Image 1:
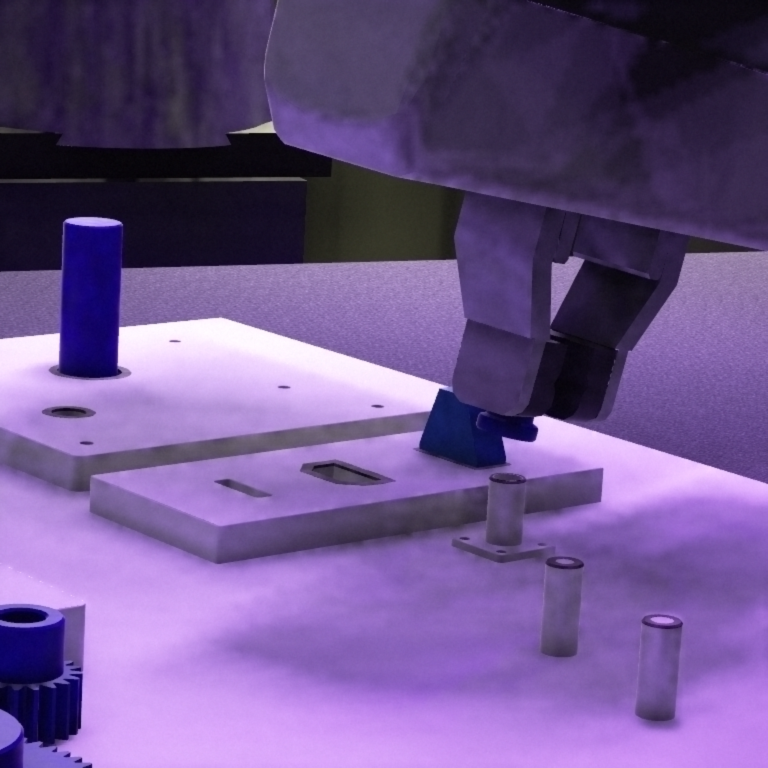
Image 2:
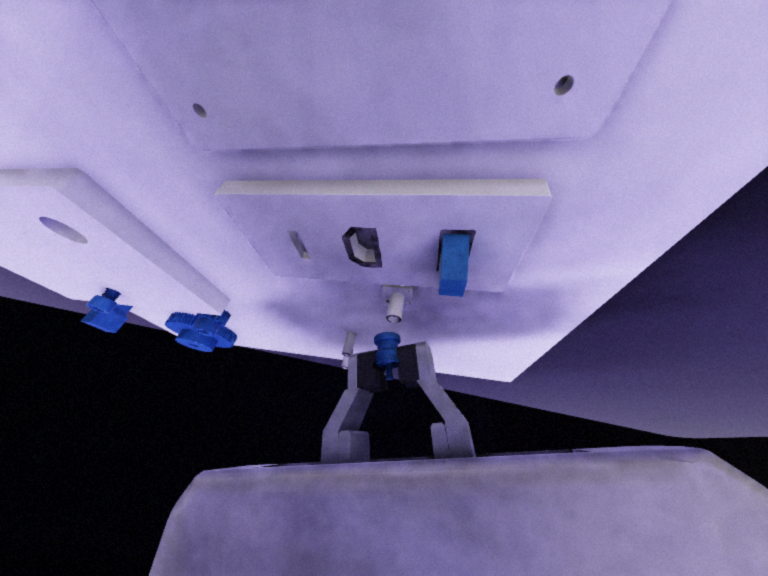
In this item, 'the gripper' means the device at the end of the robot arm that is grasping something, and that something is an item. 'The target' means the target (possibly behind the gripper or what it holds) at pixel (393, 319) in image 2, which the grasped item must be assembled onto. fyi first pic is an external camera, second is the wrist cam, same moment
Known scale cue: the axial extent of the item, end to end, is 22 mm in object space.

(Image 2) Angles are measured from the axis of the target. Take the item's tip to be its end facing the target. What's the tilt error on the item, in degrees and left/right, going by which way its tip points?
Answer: 12° left
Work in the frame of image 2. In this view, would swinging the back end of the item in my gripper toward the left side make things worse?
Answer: No
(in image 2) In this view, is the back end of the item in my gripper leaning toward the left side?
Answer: No
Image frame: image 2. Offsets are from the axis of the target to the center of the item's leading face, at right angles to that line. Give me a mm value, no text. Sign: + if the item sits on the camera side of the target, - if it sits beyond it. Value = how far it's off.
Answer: -0.8
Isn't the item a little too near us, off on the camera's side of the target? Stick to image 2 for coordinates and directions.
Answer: No
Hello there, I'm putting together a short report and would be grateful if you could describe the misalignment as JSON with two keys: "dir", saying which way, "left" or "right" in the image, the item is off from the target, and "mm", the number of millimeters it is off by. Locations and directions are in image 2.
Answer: {"dir": "left", "mm": 1.9}
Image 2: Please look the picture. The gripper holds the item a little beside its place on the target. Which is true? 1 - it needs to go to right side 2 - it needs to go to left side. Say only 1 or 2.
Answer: 1
